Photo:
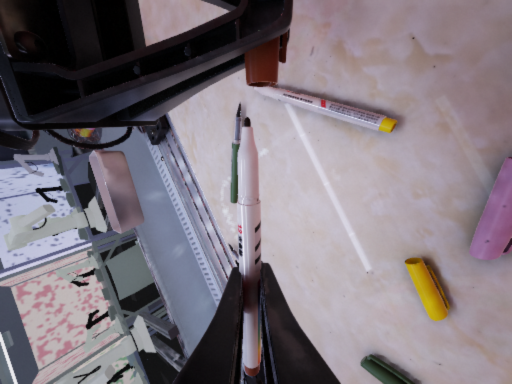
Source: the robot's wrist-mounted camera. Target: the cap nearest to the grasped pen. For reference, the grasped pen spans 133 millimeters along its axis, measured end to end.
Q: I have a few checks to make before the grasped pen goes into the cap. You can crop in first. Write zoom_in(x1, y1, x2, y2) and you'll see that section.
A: zoom_in(160, 50, 330, 220)
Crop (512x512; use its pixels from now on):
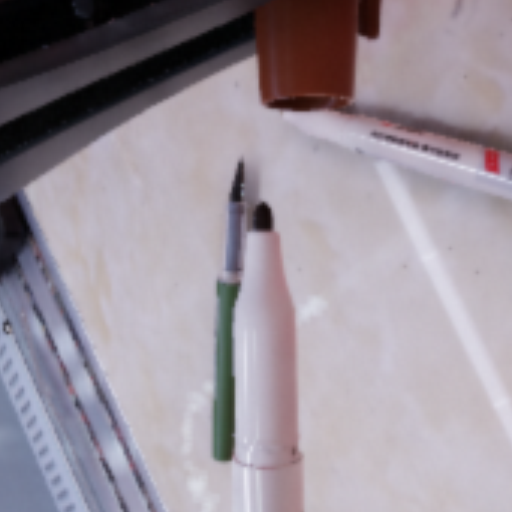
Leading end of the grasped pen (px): (262,201)
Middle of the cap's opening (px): (307,103)
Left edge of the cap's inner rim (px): (266,104)
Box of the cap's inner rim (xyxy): [266, 96, 348, 110]
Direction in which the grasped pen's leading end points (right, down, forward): [-0.01, -0.95, -0.30]

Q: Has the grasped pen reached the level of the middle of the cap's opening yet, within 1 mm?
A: No
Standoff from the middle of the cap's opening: 10.3 mm
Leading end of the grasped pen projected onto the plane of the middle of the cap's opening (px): (259,107)

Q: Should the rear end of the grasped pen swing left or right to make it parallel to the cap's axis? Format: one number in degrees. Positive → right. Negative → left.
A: 1
